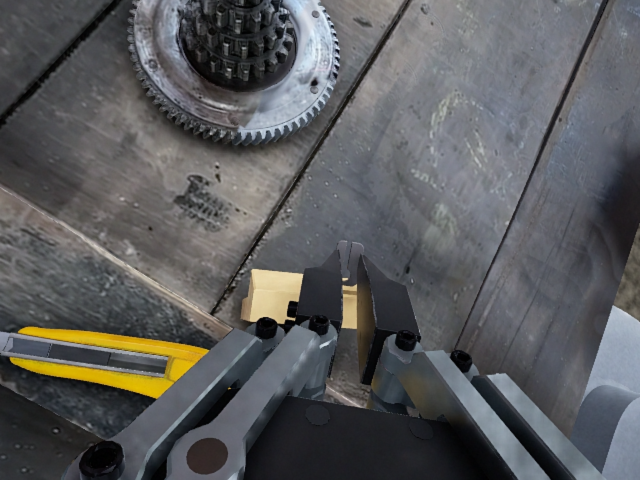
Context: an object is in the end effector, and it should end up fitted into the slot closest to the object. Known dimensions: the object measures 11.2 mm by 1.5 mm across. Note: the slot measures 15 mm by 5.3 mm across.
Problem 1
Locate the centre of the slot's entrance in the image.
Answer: (344, 292)

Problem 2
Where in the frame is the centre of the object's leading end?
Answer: (343, 284)

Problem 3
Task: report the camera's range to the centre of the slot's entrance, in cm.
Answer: 17.0 cm

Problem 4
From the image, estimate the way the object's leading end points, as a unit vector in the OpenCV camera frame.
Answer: [-0.16, 0.95, 0.26]

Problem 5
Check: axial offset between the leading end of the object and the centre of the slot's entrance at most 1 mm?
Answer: no

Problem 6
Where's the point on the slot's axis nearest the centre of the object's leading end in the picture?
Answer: (345, 285)

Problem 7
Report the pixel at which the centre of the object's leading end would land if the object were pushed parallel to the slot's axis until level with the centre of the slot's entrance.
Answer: (341, 291)

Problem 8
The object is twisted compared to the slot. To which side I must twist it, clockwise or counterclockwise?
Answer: Counterclockwise

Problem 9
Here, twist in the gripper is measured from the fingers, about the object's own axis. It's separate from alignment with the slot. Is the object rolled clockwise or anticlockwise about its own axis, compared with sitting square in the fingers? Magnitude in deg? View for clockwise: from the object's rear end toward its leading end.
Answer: 0°

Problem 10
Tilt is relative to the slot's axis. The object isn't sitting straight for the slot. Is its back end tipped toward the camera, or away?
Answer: Toward

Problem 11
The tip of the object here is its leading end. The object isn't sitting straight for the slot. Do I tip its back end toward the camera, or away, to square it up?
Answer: Away

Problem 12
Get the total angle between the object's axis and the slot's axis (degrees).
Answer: 4°
